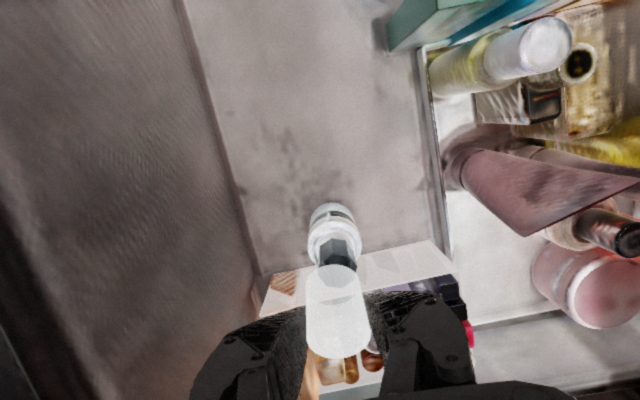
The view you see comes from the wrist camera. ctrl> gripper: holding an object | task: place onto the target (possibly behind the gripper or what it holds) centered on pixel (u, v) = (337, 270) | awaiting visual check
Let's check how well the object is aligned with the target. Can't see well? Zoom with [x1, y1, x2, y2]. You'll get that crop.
[260, 240, 400, 380]
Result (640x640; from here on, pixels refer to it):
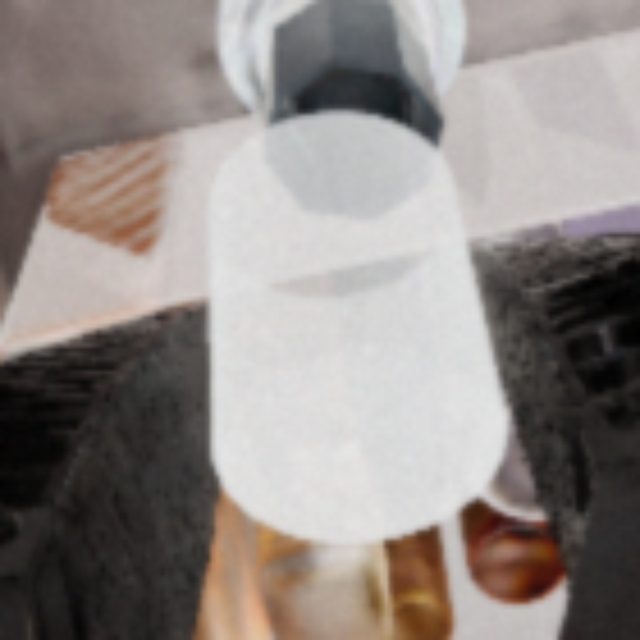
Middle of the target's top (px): [352, 140]
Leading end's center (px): [331, 208]
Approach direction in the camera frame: [0.00, -0.25, 0.97]
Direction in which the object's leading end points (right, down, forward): [-0.05, -0.48, 0.87]
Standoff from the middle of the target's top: 23.0 mm
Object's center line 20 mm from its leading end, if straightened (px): [338, 298]
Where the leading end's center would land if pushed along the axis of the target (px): [325, 125]
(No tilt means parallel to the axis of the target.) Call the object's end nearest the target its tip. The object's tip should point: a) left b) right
b
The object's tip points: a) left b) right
a
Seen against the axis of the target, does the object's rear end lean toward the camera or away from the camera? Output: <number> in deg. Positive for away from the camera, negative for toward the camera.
15
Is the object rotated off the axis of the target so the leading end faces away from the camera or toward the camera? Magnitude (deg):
15 degrees toward
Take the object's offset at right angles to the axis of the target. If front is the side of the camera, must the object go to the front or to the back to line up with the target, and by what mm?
To the back, 2.6 mm.
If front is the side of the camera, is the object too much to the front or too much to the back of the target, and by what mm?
Too much to the front, 2.6 mm.
